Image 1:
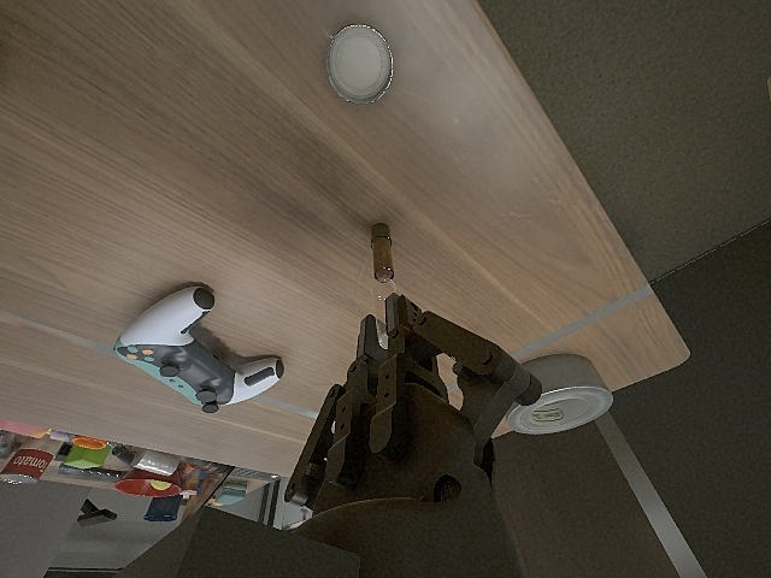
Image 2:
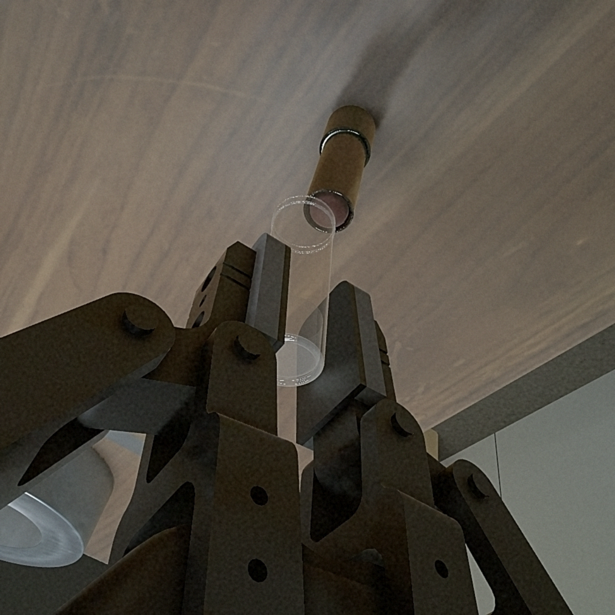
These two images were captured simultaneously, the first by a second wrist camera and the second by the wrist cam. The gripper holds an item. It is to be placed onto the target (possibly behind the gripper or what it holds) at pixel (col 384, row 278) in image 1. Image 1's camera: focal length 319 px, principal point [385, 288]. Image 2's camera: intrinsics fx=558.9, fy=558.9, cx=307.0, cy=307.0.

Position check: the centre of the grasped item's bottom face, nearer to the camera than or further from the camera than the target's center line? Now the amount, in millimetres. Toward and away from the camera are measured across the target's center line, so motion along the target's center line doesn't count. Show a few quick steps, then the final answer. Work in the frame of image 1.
Image 1: leading end at [383, 287], target at [384, 278]
Image 2: leading end at [303, 222], target at [326, 217]
Let g be the gap along the axis, d the offset away from image 1's camera, and s the offset to the right in image 1
s ≈ -1.5 mm
In image 1 it looks 6.9 mm out along the axis: 0.66 g + 0.75 d = 6.9
In image 2 it looks -6.0 mm across the axis (right is positive): -0.92 d + 0.4 s = -6.0
Solving: g = 3.8 mm, d = 5.9 mm
So: further, 5.9 mm

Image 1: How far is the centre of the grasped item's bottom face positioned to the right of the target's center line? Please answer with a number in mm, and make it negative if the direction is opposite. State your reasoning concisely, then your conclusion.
Leading end at [383, 287], target at [384, 278]
Gap along the axis ≈ 3.8 mm
Pushed straight on, it lands at [382, 284]
Its miss has a component of 2.1 px to the left
Scale that way ≈ 1.36 px/mm
Offset = 2.1 / 1.36 = 1.5 mm
So: -1.5

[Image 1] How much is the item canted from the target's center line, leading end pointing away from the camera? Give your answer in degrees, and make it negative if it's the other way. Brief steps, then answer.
If it were straight, the item would be seen about 43° from end-on
It's seen about 38° from end-on
Its tail end leans 43 - 38 = 5° nearer to the camera, so its leading end points further from the camera
So: 5
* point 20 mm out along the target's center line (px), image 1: [386, 297]
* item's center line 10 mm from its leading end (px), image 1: [384, 296]
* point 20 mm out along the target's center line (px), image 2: [315, 258]
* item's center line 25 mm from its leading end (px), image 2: [296, 279]
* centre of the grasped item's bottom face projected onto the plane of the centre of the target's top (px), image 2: [306, 215]

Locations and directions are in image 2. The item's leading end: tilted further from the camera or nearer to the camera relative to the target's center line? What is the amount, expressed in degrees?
nearer, 1 degree
